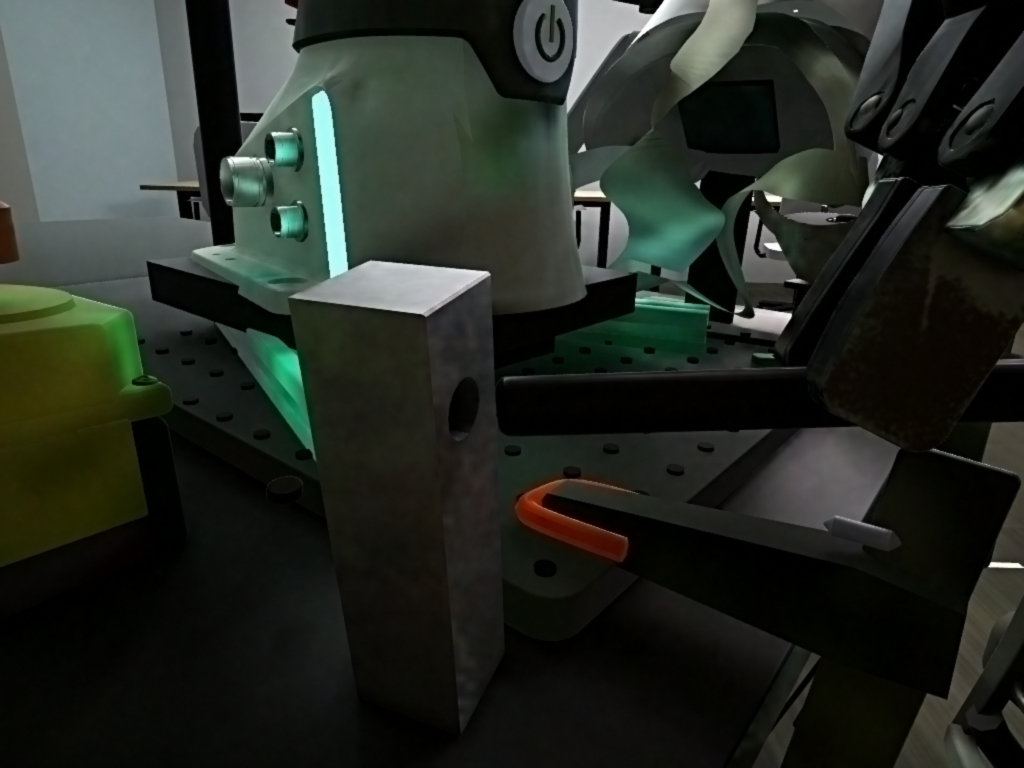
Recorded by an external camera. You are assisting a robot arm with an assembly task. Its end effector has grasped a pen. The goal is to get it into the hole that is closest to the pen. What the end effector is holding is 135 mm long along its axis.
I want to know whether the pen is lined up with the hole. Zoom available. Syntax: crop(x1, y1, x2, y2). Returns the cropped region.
crop(380, 210, 720, 550)
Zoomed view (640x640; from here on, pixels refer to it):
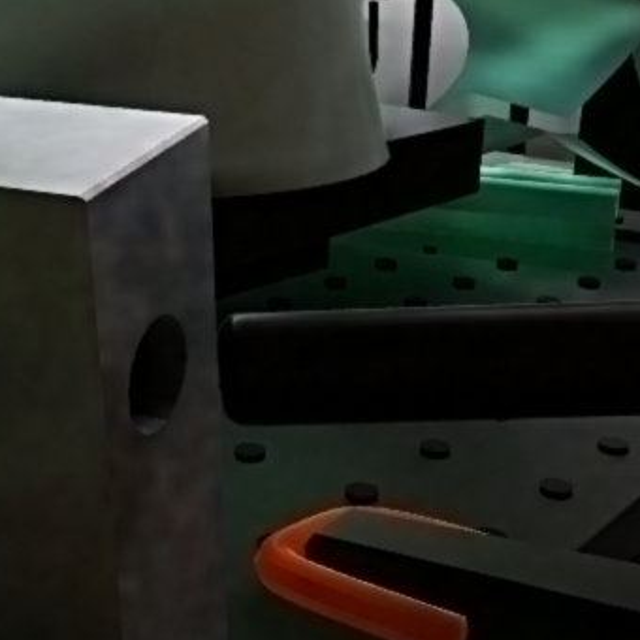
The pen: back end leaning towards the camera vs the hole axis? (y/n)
No
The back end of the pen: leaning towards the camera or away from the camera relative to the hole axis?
Away
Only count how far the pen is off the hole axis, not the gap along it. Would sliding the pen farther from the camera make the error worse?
Yes
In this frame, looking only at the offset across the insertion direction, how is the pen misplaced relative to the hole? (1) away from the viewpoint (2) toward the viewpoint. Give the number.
1
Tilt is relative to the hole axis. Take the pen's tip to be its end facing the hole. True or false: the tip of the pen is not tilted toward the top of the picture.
True
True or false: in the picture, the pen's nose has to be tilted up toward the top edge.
True
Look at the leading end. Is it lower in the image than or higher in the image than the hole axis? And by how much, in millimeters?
1 mm higher
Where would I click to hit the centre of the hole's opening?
[158, 374]
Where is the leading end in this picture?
[219, 370]
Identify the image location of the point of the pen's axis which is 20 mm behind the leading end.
[434, 363]
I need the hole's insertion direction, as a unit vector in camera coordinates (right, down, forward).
[-0.92, -0.15, 0.36]
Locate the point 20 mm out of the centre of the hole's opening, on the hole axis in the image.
[363, 410]
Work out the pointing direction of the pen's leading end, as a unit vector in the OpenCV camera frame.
[-1.00, 0.04, 0.05]
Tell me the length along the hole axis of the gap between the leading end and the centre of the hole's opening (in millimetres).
5
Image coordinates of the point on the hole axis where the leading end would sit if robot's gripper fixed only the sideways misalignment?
[207, 382]
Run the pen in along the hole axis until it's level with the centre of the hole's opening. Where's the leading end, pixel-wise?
[170, 362]
